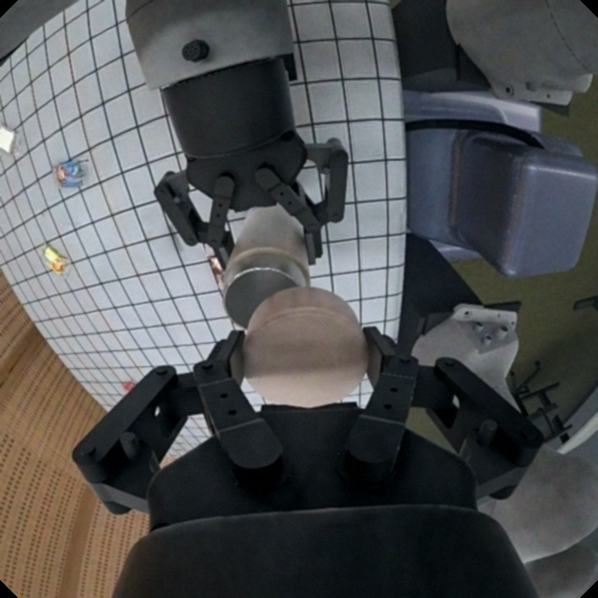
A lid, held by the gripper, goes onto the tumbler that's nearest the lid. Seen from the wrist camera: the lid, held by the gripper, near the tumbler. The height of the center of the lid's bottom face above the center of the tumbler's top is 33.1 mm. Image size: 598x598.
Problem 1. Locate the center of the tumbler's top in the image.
(264, 304)

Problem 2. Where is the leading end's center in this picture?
(304, 338)

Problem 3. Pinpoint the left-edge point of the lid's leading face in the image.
(247, 336)

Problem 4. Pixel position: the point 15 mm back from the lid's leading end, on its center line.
(304, 354)

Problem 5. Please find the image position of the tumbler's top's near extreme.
(263, 267)

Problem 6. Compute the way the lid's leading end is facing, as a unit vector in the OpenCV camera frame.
[-0.01, -0.42, 0.91]

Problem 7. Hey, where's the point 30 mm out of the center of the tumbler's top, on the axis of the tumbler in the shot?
(260, 336)

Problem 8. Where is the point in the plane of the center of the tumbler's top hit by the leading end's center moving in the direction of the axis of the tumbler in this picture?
(301, 302)

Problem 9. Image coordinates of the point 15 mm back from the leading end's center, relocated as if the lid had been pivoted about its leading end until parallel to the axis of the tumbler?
(305, 358)

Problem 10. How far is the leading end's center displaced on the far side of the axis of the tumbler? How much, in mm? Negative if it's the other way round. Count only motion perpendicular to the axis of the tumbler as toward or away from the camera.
-2

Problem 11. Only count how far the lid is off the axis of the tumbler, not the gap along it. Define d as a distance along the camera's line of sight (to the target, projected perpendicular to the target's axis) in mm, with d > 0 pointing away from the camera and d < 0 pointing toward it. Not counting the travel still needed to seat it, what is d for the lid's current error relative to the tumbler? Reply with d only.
-2

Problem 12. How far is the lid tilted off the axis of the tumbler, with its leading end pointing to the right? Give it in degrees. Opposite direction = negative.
1.4

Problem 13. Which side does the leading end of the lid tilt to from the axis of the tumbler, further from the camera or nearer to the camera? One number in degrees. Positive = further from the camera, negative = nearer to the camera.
11.4

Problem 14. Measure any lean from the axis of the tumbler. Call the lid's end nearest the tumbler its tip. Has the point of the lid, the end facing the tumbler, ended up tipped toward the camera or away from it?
Away from it

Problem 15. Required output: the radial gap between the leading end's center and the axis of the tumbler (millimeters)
25

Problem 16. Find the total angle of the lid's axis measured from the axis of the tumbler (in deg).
11.5
